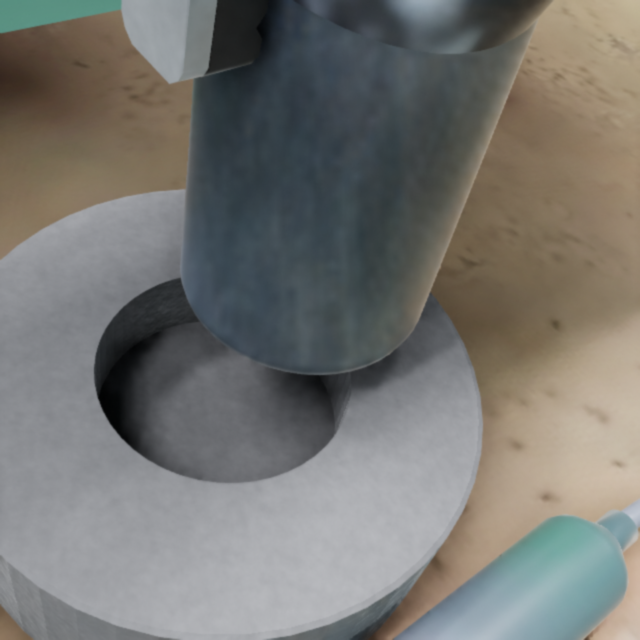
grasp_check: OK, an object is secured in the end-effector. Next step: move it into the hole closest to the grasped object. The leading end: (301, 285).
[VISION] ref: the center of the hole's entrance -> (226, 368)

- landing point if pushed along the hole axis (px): (294, 311)
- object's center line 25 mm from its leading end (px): (319, 207)
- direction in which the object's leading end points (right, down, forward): [-0.18, 0.66, 0.73]
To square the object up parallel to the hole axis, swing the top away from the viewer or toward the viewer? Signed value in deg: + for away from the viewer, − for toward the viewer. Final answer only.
-2.0
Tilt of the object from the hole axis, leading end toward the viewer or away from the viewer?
toward
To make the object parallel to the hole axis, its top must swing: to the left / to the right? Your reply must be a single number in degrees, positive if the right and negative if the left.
+1.0
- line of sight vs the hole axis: 36.5°
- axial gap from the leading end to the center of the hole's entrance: 10.2 mm
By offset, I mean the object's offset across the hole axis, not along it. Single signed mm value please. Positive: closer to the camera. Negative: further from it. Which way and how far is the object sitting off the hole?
-22.1
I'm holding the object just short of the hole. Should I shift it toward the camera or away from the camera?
I should shift it toward the camera.
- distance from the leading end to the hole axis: 25.9 mm
